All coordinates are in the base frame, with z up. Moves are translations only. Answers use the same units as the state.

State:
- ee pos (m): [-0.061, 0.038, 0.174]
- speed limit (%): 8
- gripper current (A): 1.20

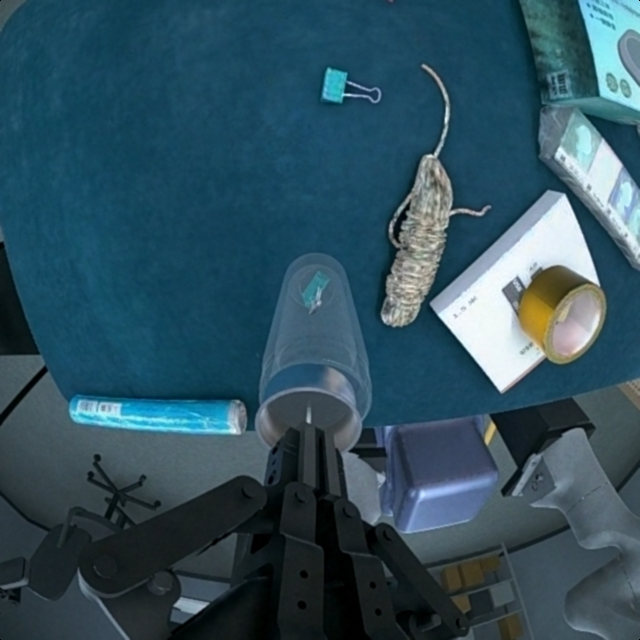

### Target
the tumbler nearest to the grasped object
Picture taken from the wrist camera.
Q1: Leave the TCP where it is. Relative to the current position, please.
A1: [0.000, 0.000, 0.000]

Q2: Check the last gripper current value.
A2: 1.20 A

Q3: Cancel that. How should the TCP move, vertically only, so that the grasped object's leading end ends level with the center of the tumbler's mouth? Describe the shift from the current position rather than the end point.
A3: [0.000, 0.000, -0.003]
